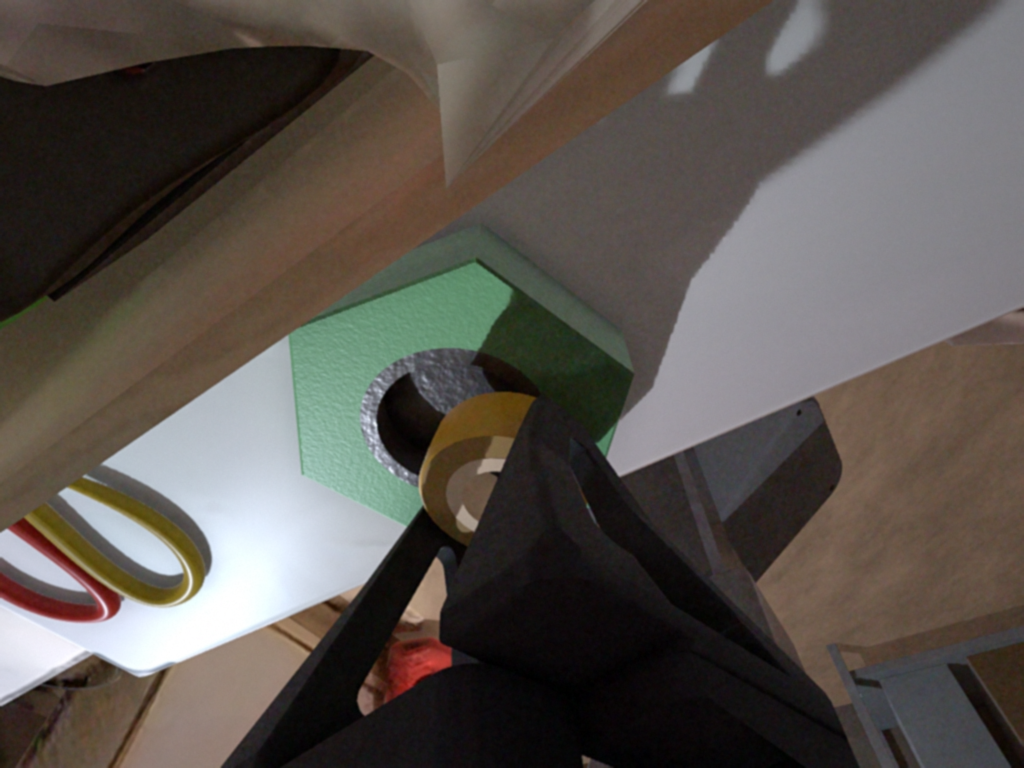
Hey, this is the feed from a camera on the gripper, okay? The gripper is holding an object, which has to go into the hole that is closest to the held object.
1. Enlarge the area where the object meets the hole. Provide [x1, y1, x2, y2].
[330, 170, 750, 590]
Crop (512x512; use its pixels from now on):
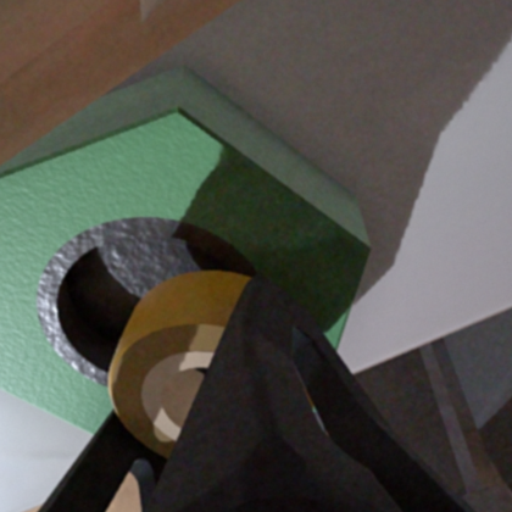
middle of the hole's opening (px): (153, 315)
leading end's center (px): (221, 346)
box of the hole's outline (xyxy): [56, 234, 250, 384]
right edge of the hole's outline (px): (249, 323)
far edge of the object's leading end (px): (212, 412)
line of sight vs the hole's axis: 40°
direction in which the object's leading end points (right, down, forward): [0.14, -0.54, 0.83]
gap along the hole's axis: 5.7 mm
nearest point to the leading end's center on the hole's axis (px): (151, 332)
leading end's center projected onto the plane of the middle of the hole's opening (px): (221, 329)
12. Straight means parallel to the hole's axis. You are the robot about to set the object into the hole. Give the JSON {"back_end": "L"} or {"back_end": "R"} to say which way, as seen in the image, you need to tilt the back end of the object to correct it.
{"back_end": "R"}
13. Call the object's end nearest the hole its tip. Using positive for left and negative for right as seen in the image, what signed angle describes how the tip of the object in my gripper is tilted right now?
-8°
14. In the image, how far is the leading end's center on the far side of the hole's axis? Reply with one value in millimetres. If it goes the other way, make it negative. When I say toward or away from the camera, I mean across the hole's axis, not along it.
2.6
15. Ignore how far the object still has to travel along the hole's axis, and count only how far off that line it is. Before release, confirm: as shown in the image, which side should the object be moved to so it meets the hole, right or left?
Left
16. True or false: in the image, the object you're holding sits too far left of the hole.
False
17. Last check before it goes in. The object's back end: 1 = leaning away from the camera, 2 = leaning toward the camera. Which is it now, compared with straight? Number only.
2
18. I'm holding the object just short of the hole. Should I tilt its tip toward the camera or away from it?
Toward the camera.
